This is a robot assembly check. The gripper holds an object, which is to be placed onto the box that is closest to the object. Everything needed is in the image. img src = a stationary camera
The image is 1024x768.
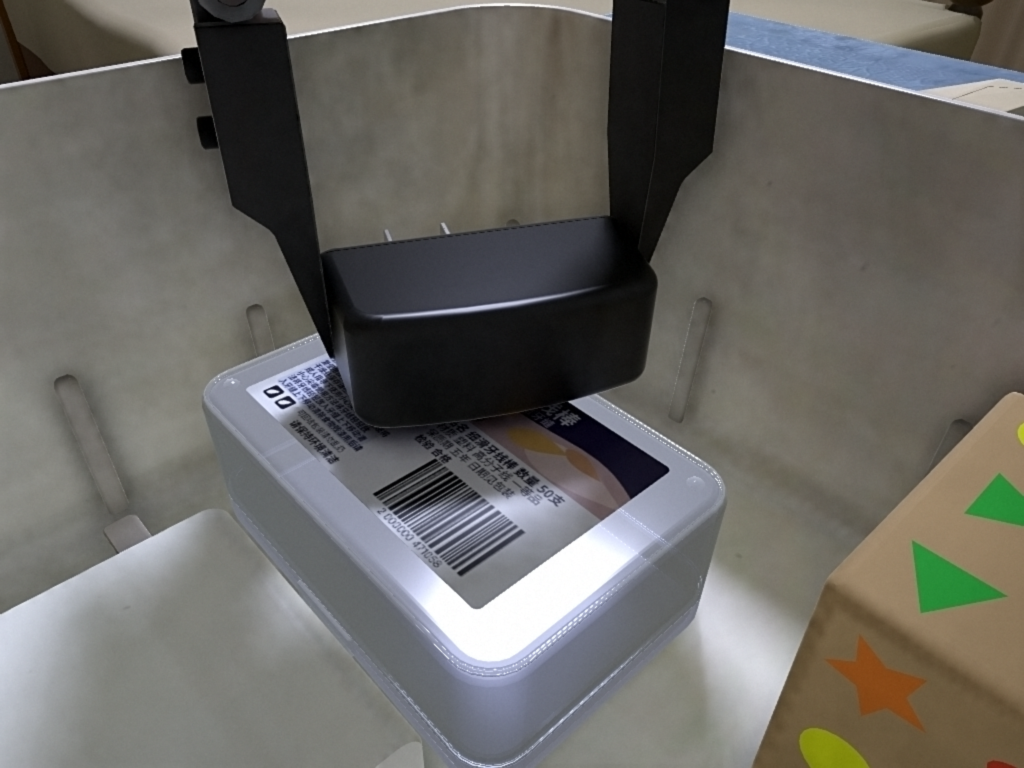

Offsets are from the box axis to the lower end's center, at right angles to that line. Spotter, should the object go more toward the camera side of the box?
Yes

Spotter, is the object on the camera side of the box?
No
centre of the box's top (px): (447, 429)
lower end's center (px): (493, 368)
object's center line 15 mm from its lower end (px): (493, 304)
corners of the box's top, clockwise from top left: (185, 382), (426, 283), (747, 483), (484, 696)
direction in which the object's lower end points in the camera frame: [-0.02, 0.79, 0.61]
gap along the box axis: 2 mm
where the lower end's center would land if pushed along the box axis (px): (493, 378)
